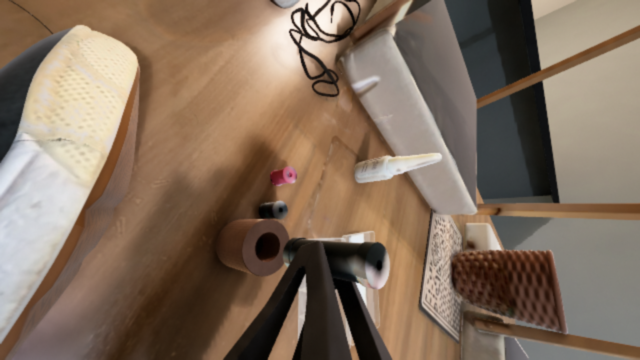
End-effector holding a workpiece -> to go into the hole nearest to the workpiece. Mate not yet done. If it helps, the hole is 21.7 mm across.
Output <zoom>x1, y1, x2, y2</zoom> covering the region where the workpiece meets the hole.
<zoom>220, 150, 400, 330</zoom>
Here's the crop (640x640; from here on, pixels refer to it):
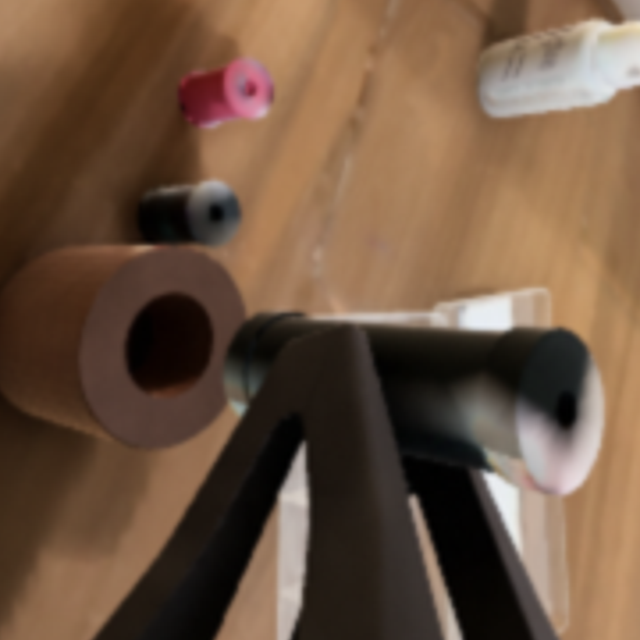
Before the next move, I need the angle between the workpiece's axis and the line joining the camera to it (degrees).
39°
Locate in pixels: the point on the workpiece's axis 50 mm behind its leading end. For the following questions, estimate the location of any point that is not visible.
(489, 398)
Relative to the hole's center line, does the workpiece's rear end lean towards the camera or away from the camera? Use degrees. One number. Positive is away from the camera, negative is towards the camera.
0
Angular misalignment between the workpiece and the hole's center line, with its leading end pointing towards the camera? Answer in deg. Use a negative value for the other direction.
0
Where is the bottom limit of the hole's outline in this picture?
(160, 398)
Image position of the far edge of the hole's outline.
(212, 350)
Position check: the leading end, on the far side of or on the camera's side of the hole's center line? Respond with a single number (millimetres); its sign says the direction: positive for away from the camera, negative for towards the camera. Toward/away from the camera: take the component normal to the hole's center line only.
0
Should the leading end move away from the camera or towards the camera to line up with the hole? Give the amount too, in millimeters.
0 mm
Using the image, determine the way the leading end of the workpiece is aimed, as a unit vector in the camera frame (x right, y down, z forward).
[-0.70, 0.14, 0.70]
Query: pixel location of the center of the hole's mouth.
(171, 344)
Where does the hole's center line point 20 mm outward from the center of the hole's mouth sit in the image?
(226, 352)
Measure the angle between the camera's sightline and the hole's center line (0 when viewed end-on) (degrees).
32°
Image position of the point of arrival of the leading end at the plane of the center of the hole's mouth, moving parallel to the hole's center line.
(168, 352)
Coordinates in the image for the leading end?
(266, 367)
